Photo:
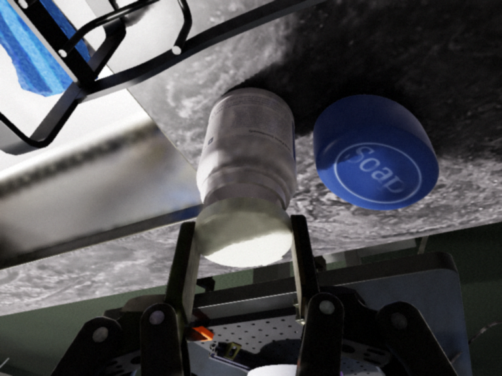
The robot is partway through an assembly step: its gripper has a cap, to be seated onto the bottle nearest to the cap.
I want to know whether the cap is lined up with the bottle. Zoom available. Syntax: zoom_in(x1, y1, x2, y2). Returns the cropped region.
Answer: zoom_in(160, 160, 300, 300)
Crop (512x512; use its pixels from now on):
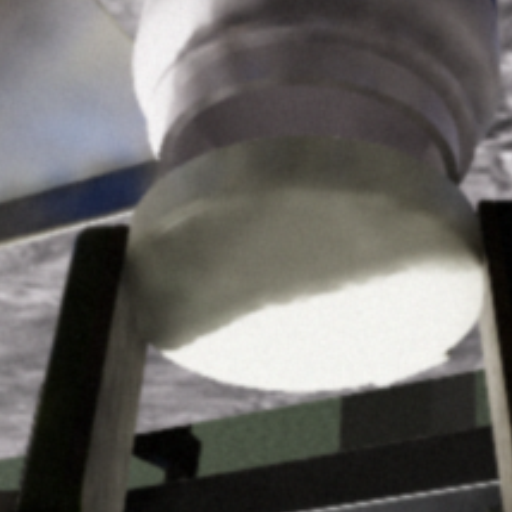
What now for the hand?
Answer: Tilt the cap's rear end 5° left, pivoting on its leading end. Move the cap 0.005 m toward the camera. Then push it straight on.
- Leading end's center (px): [304, 249]
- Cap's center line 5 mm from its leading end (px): [304, 283]
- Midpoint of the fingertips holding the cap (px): [305, 252]
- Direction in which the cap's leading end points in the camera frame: [-0.02, -0.74, 0.68]
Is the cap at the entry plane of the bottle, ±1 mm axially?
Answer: No
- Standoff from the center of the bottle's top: 0.007 m
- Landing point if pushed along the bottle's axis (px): [308, 201]
